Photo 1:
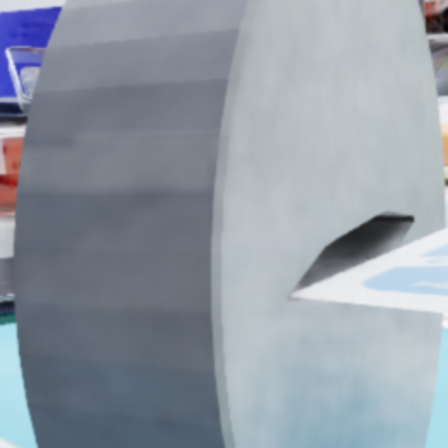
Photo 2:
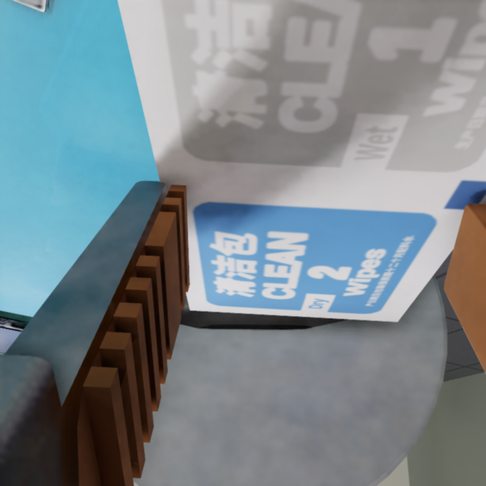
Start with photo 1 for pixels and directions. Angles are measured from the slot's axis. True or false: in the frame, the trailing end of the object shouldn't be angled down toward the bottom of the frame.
True
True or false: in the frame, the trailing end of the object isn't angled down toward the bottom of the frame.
False
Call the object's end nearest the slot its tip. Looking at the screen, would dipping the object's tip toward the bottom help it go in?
Yes
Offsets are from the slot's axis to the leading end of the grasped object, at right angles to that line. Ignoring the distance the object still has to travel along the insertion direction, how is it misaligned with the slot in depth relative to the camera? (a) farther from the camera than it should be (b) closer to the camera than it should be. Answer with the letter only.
b
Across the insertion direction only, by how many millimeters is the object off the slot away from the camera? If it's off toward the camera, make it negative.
-10.4 mm
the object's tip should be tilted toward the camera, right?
yes
